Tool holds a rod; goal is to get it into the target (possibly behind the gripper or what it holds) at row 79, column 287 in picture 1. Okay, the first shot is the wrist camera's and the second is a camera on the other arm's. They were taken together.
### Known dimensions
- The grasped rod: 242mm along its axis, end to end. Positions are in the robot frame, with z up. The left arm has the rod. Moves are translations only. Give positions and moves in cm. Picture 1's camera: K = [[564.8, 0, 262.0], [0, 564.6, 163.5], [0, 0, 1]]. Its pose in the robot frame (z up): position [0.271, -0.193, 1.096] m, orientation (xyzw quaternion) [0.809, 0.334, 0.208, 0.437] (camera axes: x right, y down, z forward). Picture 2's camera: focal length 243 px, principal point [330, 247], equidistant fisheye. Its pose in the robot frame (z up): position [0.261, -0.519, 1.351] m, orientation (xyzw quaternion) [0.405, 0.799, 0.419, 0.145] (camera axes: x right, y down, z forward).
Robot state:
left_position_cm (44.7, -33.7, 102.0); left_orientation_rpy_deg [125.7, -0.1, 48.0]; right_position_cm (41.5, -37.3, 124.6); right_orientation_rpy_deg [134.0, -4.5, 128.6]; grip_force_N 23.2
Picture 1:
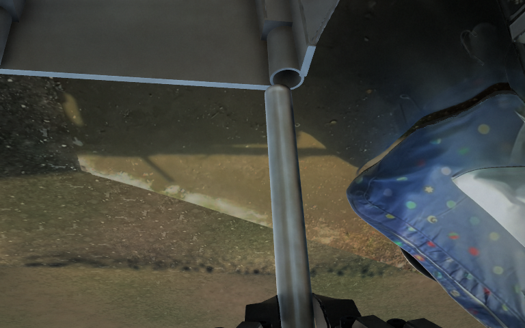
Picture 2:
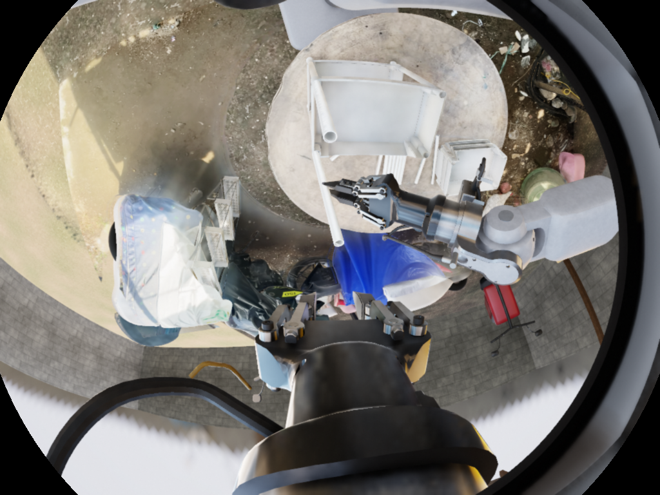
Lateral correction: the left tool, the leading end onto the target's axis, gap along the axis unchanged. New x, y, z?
(44.9, -33.1, 102.0)
